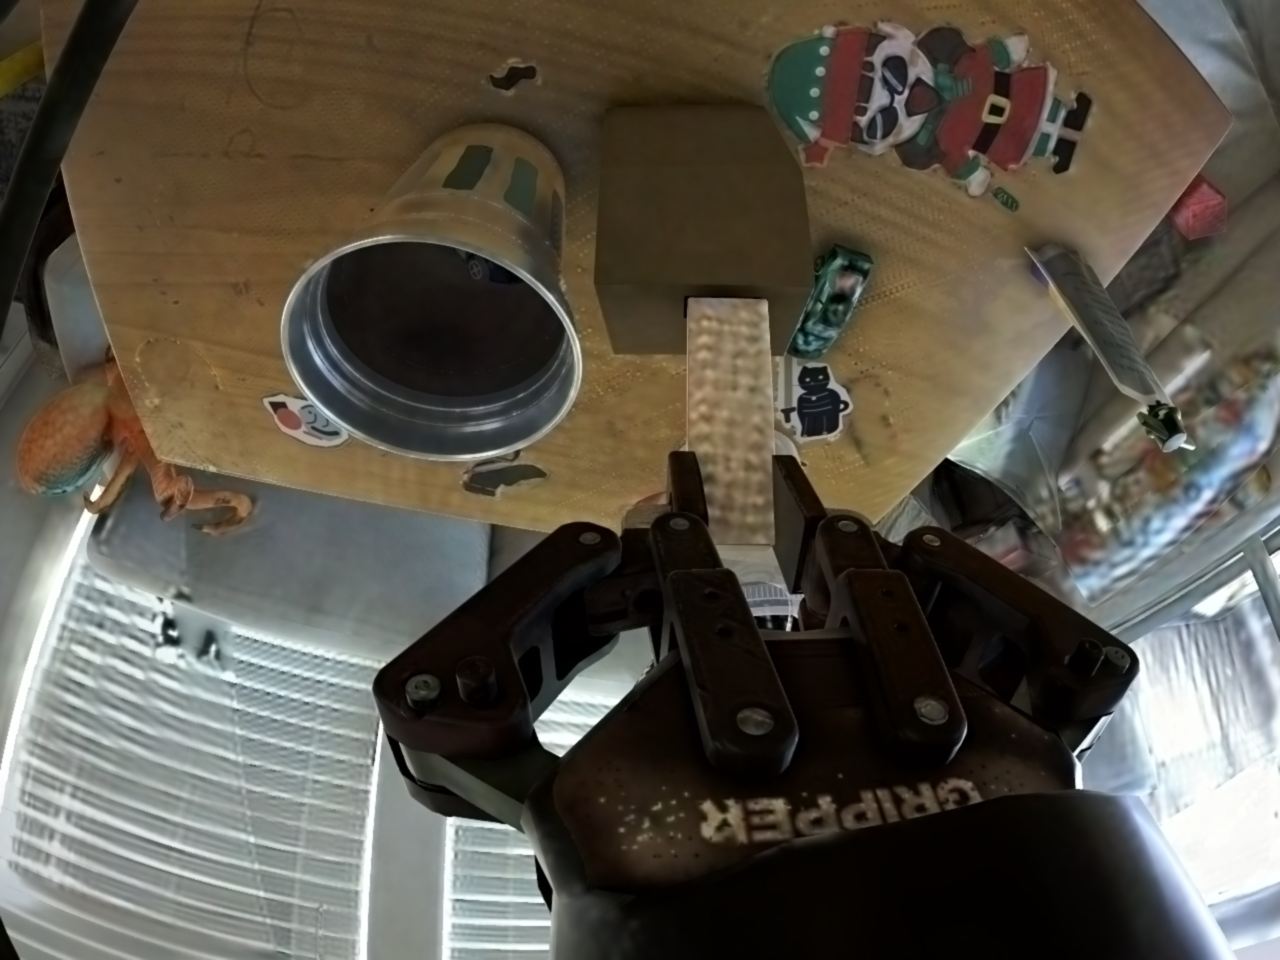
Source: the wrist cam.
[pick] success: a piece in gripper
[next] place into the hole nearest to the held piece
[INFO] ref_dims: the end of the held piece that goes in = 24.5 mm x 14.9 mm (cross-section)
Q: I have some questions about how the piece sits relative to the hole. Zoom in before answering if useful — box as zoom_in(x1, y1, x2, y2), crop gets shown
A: zoom_in(520, 150, 950, 580)
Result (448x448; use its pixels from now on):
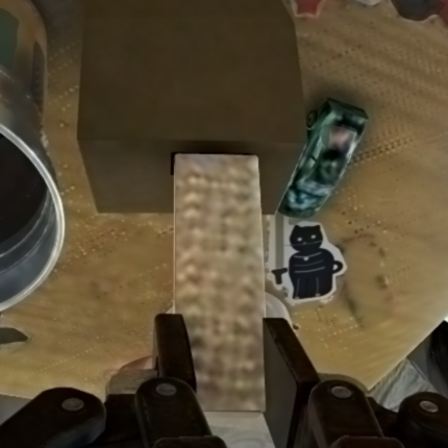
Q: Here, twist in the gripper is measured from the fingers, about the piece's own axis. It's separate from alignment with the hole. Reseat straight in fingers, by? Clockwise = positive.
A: +5°
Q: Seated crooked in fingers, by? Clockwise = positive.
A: -5°
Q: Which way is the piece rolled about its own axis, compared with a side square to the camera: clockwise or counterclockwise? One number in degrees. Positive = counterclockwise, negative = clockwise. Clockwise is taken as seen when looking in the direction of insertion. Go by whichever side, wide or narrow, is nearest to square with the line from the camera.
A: -5
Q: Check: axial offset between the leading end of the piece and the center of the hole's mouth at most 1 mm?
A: no
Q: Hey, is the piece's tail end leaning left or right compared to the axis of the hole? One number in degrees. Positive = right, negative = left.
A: 0
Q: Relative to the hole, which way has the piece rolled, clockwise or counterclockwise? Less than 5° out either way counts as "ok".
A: ok
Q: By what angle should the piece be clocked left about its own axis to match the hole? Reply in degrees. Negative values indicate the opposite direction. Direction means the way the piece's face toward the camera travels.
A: 0
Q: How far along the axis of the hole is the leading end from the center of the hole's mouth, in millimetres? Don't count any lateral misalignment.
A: 3.5 mm
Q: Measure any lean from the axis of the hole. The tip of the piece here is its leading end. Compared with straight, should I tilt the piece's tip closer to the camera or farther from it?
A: Closer to the camera.
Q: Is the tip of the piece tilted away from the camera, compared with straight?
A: Yes
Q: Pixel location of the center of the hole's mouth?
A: (213, 164)
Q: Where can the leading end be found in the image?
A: (214, 165)
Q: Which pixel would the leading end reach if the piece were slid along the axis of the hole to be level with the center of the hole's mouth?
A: (214, 155)
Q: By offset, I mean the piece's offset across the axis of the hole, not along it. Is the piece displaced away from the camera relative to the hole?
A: No
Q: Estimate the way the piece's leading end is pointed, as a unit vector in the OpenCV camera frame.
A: [0.03, -0.97, 0.23]
